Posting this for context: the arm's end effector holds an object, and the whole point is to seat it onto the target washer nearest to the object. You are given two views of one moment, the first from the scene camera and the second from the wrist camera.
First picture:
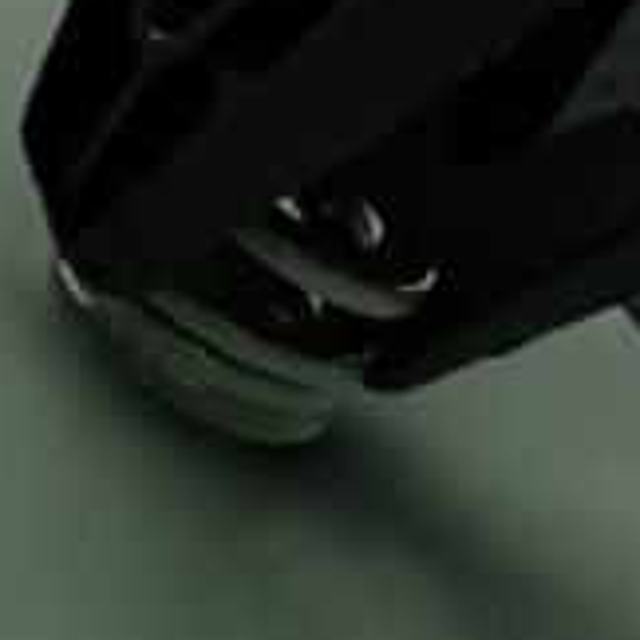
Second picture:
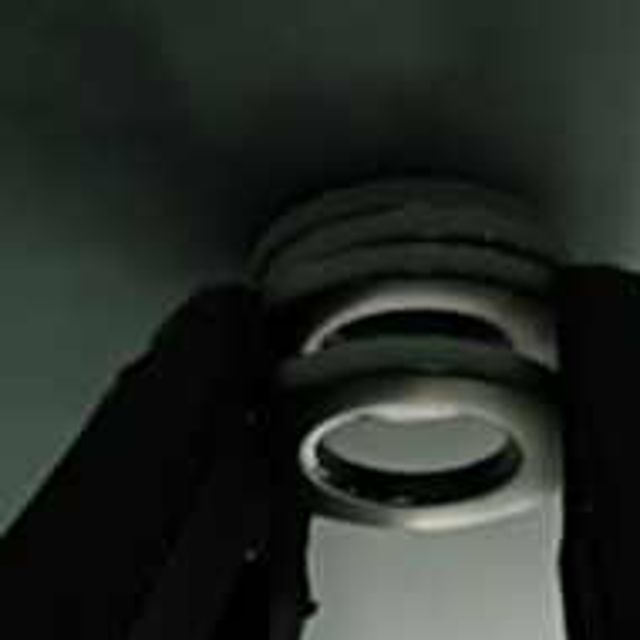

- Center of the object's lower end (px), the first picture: (285, 205)
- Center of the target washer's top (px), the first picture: (241, 261)
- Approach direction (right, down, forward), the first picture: [-0.51, 0.77, 0.39]
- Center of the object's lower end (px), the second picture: (414, 427)
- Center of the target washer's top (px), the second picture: (413, 357)
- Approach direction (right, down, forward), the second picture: [-0.07, -0.80, 0.60]
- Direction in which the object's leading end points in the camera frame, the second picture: [-0.03, -0.74, 0.67]
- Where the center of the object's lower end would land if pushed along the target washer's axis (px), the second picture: (413, 352)
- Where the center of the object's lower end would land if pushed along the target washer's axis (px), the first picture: (244, 267)
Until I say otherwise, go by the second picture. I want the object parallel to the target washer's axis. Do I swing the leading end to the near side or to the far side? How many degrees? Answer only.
Near side, 5°
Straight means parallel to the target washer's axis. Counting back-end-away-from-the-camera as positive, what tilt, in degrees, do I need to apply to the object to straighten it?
5 degrees
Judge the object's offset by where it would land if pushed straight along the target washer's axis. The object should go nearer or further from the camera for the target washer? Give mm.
Further, 0.6 mm.
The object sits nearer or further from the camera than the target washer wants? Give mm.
Nearer, 0.6 mm.
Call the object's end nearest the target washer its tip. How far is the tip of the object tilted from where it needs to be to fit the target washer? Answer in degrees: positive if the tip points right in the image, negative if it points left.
+2°
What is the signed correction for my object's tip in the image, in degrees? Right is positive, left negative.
-2°
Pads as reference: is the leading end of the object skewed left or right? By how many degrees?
0°
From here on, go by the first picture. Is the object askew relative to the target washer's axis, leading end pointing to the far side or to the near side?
Far side
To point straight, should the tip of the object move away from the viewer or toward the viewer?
toward
